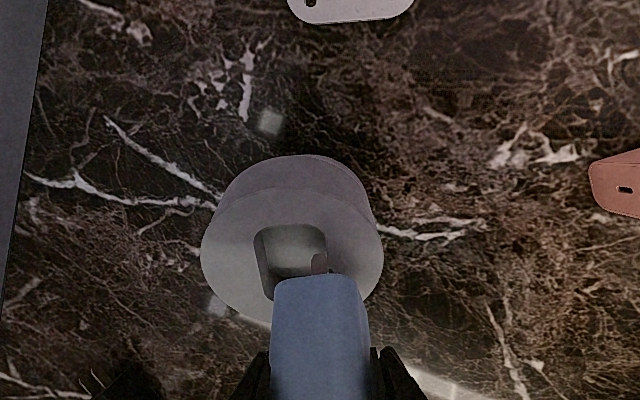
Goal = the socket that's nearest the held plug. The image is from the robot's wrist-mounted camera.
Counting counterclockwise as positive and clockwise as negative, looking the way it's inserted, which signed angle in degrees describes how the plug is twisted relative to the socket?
11°

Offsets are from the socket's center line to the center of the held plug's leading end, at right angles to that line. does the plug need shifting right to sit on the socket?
no

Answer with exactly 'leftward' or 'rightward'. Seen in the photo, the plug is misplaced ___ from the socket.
rightward

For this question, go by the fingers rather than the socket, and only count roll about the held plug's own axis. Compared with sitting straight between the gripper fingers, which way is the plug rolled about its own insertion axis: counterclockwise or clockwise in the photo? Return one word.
counterclockwise

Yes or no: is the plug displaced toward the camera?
Yes

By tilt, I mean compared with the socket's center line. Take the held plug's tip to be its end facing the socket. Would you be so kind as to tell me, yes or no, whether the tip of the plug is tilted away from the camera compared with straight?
No

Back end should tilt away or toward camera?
toward
